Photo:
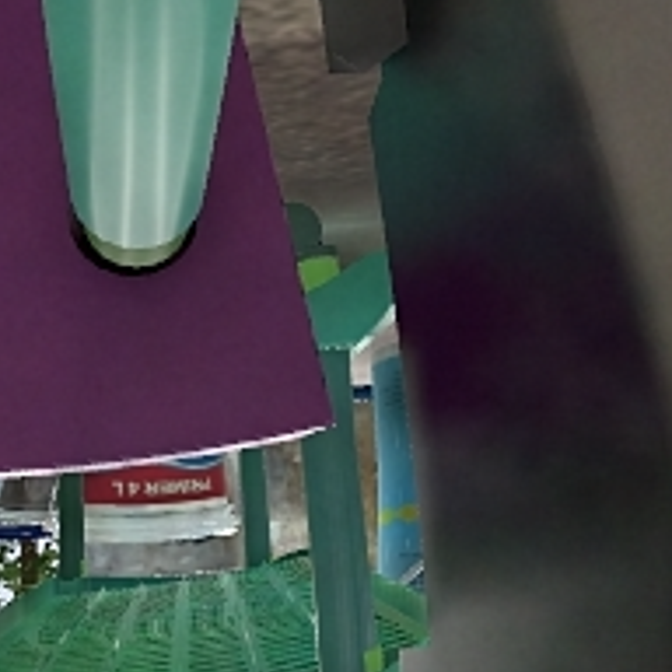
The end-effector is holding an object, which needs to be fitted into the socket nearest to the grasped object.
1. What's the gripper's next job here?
Tilt the object's rear end 3 deg toward the viewer, pivoting on its leading end. Move the object 2 mm away from the viewer. Then guide it straight in.
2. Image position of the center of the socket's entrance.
(132, 215)
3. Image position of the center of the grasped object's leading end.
(136, 220)
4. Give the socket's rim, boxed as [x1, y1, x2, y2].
[67, 157, 198, 276]
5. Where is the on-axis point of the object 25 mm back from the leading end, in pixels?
(137, 174)
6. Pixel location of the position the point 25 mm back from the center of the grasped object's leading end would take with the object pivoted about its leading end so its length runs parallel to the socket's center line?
(137, 180)
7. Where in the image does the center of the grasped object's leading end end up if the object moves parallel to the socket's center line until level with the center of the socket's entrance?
(136, 223)
